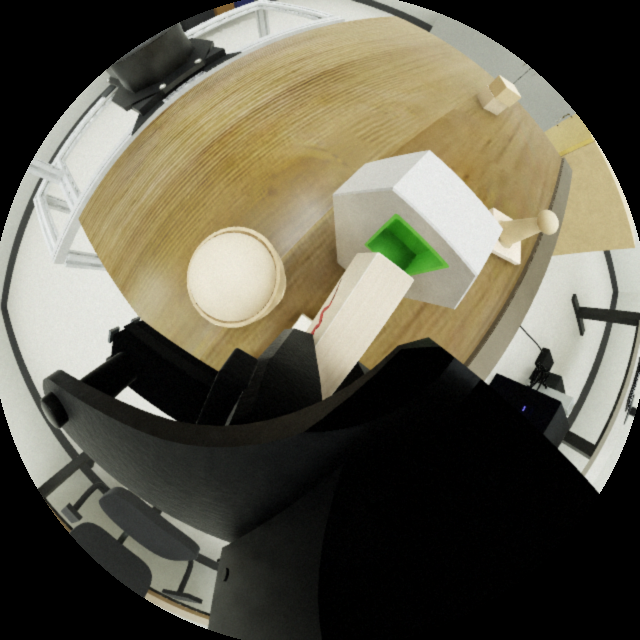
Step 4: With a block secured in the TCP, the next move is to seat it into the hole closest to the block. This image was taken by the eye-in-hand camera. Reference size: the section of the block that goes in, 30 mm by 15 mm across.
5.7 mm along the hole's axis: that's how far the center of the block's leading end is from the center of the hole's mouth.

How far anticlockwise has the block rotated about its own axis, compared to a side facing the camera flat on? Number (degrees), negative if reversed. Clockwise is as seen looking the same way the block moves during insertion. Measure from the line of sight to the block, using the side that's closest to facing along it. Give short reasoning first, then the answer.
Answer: Across its leading end, its midline runs from x=366, y=251 to x=397, y=275
Square to the camera, that would run from x=365, y=252 to x=399, y=275
So it's rolled about 16° clockwise
Final answer: -16
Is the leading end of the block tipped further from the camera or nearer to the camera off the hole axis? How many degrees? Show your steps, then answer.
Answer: If it were straight, the block would be seen about 71° from end-on
It's seen about 82° from end-on
Its back end leans 82 - 71 = 11° further from the camera, so its leading end points nearer to the camera
Final answer: 11° nearer
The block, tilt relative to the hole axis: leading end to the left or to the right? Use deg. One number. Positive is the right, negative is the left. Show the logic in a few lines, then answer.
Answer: Leading end at x=382, y=263
30 mm back along its center line: x=337, y=330
If it were straight, that would be at x=329, y=326
The difference has a component of 8.5 px to the right
At about 2.74 px/mm, that's 8.5 / 2.74 = 3.1 mm
Its back end leans asin(3.1 / 30) = 6° that way, so its leading end points to the left
Final answer: -6
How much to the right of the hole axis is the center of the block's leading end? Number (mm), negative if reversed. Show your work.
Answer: Leading end at x=382, y=263, hole at x=399, y=252
Gap along the axis ≈ 5.7 mm
Pushed straight in, it lands at x=391, y=252
Its miss has a component of 6.2 px to the left
Scale that way ≈ 2.78 px/mm
Offset = 6.2 / 2.78 = 2.2 mm
Final answer: -2.2
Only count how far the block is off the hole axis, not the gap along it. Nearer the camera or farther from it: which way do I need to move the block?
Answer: Nearer the camera.
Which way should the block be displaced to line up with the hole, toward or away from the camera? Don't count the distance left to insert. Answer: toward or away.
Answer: toward
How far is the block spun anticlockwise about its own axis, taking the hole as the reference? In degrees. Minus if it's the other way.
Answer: -7
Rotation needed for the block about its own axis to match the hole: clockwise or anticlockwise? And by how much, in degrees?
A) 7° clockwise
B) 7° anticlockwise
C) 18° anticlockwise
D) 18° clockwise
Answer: B
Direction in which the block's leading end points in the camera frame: [0.54, -0.82, -0.21]
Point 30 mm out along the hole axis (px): x=345, y=318
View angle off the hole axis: 66°
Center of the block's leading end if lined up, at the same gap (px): x=389, y=264
